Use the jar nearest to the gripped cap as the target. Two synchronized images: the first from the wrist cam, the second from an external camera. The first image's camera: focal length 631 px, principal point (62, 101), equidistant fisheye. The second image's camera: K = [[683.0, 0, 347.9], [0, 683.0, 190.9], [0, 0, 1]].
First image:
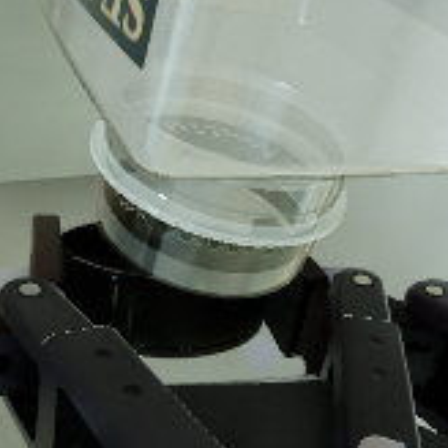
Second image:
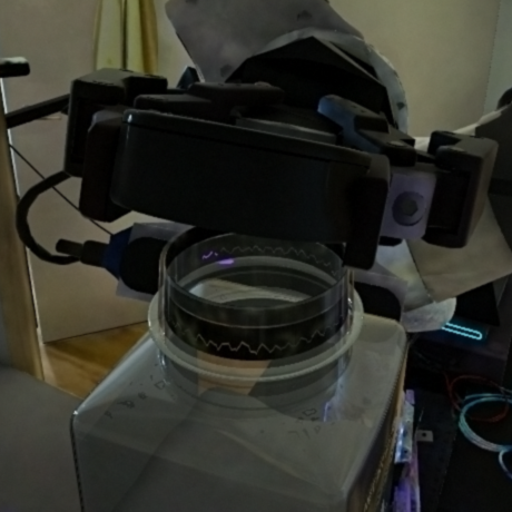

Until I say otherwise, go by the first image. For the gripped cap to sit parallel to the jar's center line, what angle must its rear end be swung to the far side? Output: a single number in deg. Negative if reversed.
19
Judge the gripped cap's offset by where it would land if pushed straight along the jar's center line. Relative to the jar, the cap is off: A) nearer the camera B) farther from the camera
B
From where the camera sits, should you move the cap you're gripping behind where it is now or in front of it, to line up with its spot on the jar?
In front
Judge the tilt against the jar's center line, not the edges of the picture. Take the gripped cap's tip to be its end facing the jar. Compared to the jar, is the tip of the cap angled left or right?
Left.
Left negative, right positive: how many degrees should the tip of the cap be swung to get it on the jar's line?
12°
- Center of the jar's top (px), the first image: (201, 223)
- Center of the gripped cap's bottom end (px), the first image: (164, 244)
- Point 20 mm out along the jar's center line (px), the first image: (178, 289)
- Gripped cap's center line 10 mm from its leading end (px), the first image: (161, 281)
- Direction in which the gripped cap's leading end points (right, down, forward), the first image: [0.05, -1.00, -0.06]
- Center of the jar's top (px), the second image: (258, 254)
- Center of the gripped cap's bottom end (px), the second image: (236, 217)
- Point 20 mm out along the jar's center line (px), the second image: (259, 182)
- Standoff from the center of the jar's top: 17.8 mm
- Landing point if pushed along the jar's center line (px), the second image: (237, 284)
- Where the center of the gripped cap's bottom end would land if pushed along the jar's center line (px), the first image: (181, 186)
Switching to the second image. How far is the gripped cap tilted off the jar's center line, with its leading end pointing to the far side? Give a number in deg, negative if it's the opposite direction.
-21
